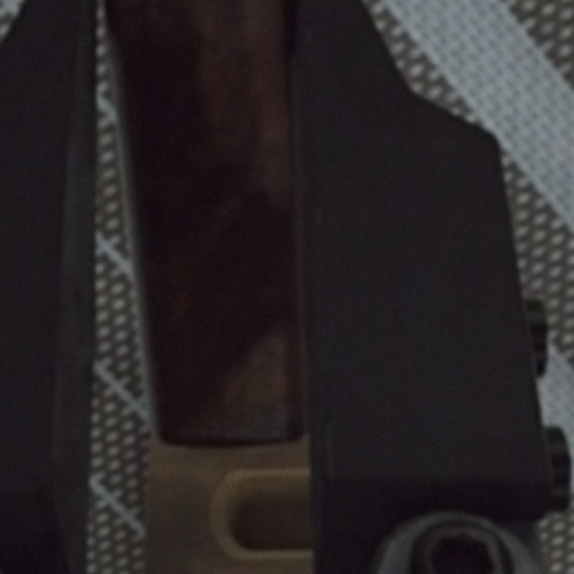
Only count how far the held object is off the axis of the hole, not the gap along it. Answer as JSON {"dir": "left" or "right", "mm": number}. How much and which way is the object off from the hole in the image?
{"dir": "left", "mm": 8.1}
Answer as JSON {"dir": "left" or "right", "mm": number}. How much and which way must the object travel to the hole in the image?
{"dir": "right", "mm": 8.1}
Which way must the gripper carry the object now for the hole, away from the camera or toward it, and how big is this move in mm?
Toward the camera, 1.2 mm.
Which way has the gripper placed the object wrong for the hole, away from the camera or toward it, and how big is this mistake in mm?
Away from the camera, 1.2 mm.
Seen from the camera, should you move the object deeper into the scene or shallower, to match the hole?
Shallower
